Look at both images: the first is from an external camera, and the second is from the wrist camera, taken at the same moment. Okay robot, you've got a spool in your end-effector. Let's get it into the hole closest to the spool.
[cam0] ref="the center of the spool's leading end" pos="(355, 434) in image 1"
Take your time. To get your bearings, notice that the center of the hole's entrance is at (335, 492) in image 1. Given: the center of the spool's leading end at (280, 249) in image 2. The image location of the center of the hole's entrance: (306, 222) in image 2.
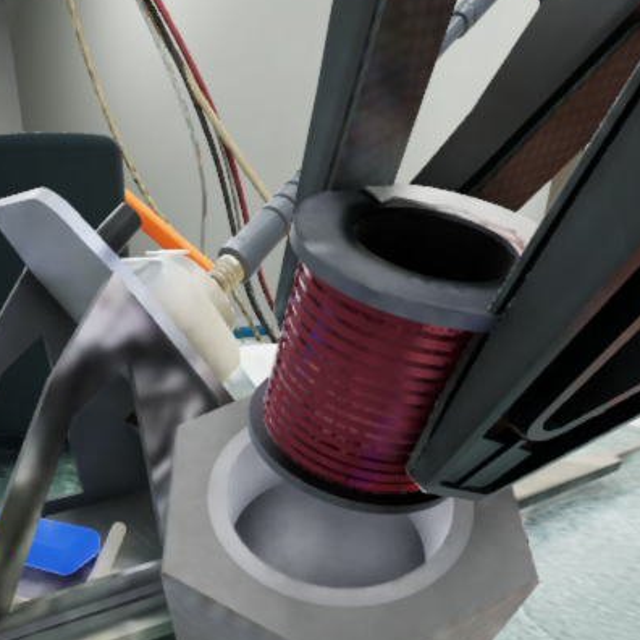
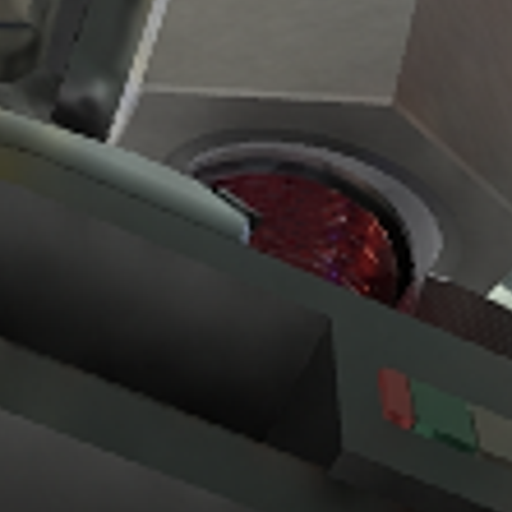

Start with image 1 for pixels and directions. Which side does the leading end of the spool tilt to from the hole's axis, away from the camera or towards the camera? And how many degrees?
Towards, 10°

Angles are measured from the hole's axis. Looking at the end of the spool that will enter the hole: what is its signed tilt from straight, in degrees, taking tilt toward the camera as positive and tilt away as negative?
10°

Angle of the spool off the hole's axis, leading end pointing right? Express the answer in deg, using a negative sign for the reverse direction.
-9

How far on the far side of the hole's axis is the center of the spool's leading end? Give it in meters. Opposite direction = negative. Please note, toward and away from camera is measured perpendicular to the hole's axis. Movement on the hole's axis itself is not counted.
0.0050

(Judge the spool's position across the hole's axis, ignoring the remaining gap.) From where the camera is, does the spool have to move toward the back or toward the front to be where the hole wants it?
front

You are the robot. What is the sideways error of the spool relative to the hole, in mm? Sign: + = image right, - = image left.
+1.1 mm

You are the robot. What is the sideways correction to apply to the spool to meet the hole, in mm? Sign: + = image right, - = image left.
-1.1 mm
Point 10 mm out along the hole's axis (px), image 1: (344, 444)
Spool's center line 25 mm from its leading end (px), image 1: (431, 251)
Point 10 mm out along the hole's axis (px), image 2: (288, 295)
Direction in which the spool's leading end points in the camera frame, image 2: [0.16, -0.69, 0.71]
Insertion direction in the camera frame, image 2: [0.22, -0.82, 0.52]
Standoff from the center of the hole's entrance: 0.0071 m
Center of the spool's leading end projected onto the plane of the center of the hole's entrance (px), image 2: (294, 197)
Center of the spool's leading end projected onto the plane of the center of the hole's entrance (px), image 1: (348, 467)

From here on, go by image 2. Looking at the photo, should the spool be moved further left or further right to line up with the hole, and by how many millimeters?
Further right, 2.1 mm

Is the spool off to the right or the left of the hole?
It's off to the left.
